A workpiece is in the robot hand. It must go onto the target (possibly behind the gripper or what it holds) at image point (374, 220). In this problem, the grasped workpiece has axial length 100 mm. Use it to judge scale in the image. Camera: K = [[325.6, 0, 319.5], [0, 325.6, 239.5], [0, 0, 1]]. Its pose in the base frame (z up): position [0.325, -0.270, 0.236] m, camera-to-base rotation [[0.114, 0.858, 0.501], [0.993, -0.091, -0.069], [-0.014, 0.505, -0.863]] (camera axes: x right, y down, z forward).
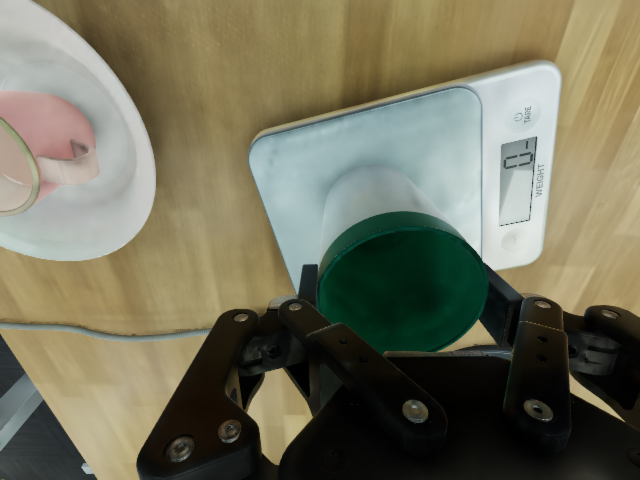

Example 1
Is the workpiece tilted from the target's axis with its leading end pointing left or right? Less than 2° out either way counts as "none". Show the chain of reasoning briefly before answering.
Leading end at (370,208)
50 mm back along its center line: (382,245)
If it were straight, that would be at (381,246)
The difference has a component of 1.3 px right
At about 1.79 px/mm, that's 1.3 / 1.79 = 0.7 mm
Its rear end leans asin(0.7 / 50) = 1° that way, so its leading end points left
Final answer: none
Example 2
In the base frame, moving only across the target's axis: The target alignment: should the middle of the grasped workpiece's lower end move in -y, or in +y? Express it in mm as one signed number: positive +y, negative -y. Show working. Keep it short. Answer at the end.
Move right ≈ 0.6 mm, along [-0.21, 0.98, 0.00]
Move away from the camera ≈ 9.9 mm, along [0.98, 0.21, 0.00]
y: 0.6 × 0.98 + 9.9 × 0.21 = 2.7 mm
Final answer: 2.7
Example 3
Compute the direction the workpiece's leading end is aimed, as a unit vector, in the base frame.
[0.01, -0.01, -1.00]
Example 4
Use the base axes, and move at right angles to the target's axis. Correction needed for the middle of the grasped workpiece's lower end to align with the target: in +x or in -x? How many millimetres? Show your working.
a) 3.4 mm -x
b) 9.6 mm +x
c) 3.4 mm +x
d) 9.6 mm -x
Move right ≈ 0.6 mm, along [-0.21, 0.98, 0.00]
Move away from the camera ≈ 9.9 mm, along [0.98, 0.21, 0.00]
x: 0.6 × -0.21 + 9.9 × 0.98 = 9.6 mm
Final answer: b
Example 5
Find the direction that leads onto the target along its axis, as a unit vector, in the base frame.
[0.00, 0.00, -1.00]
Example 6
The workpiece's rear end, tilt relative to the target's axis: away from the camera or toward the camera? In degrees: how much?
toward, 1°
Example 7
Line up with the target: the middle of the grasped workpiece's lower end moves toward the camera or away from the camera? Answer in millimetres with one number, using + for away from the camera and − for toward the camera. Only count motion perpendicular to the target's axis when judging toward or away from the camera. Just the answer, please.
9.9
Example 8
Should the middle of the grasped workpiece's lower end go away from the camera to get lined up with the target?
yes
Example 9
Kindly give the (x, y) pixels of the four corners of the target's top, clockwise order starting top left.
(238,141), (483,78), (483,282), (302,314)
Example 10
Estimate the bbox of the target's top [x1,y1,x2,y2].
[238, 78, 483, 314]
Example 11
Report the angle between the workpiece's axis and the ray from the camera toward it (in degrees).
26°
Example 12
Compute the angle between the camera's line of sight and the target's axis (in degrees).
28°
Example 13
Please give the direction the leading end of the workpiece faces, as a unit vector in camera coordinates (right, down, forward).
[0.00, -0.49, 0.87]
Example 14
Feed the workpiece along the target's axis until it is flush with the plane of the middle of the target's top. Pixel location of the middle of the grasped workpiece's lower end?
(370,208)
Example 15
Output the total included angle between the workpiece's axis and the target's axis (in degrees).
1°
